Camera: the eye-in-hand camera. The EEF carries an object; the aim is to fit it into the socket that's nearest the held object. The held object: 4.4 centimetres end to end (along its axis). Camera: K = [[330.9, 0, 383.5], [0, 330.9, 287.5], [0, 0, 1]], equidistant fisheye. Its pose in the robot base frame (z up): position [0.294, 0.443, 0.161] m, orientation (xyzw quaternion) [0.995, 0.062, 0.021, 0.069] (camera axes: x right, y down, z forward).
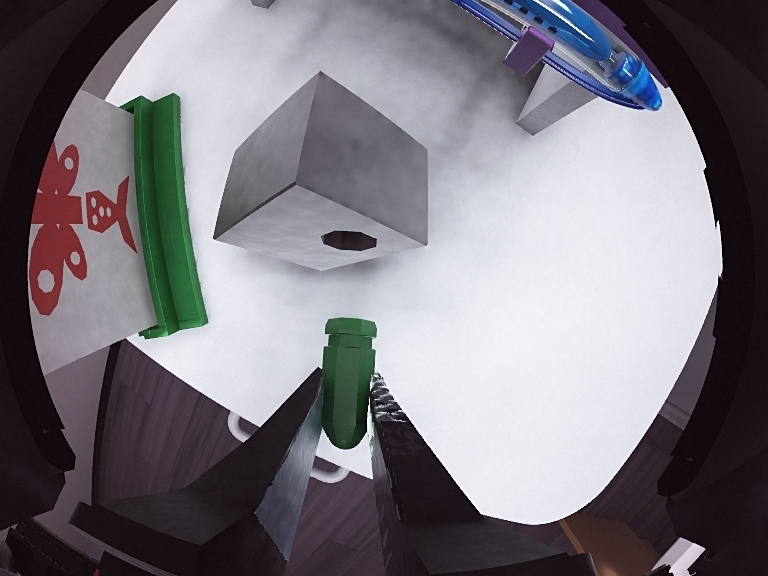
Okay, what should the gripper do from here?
Shift the object 3 mm left and 9 mm towards the camera. Then push it straight in.
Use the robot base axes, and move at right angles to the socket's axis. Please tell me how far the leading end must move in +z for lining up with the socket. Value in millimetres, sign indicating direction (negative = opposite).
+9
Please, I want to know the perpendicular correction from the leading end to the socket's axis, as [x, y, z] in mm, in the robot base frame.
[-2.6, 3.0, 8.5]
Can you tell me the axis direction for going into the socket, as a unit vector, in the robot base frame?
[-0.06, 0.94, -0.35]
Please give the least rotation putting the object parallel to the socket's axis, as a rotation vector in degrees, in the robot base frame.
[1, 0, 0]
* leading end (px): (352, 321)
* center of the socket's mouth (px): (349, 241)
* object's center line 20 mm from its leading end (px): (348, 380)
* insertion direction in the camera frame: [0.05, -0.97, 0.22]
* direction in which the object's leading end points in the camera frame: [0.05, -0.97, 0.24]
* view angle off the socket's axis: 69.8°
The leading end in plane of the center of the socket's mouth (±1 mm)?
no
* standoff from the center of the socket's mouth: 25 mm
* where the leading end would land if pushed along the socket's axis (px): (357, 250)
